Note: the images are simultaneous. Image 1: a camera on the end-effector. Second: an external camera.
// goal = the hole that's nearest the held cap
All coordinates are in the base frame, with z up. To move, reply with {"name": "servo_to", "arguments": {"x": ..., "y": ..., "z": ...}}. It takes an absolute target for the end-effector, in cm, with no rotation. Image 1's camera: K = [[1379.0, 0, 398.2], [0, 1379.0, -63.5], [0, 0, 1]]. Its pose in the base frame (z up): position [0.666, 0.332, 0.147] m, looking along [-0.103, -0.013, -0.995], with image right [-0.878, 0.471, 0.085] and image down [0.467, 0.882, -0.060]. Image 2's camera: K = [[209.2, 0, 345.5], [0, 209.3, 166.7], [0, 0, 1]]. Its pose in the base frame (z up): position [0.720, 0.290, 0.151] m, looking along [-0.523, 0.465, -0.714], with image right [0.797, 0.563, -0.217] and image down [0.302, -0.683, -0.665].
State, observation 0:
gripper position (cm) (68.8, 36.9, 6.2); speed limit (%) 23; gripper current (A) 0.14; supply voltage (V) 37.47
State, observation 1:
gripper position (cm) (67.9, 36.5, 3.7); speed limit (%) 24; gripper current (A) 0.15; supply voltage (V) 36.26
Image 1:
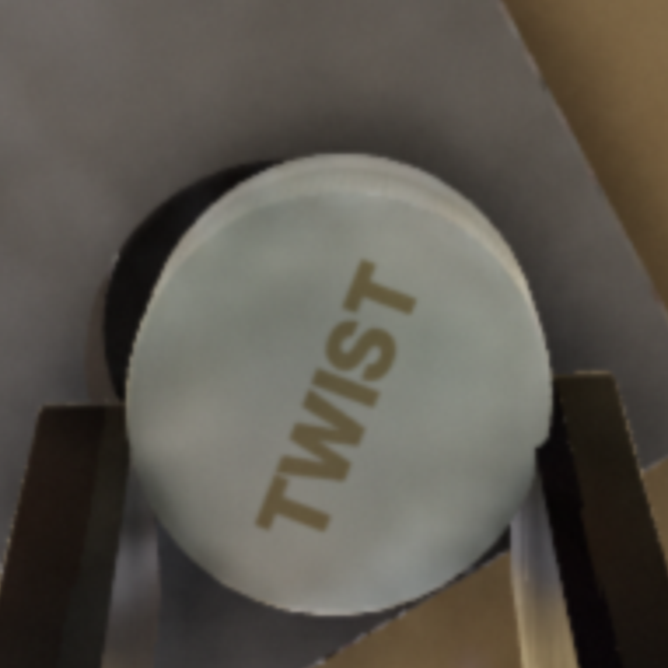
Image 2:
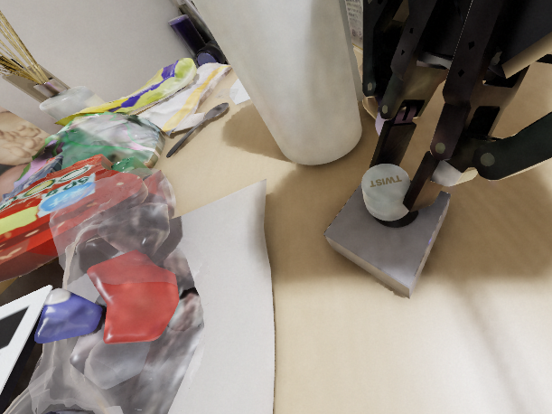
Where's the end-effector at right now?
(67.9, 36.5, 3.7)

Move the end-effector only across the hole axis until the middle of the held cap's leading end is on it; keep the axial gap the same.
{"name": "servo_to", "arguments": {"x": 68.4, "y": 36.4, "z": 3.7}}

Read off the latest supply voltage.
36.26 V
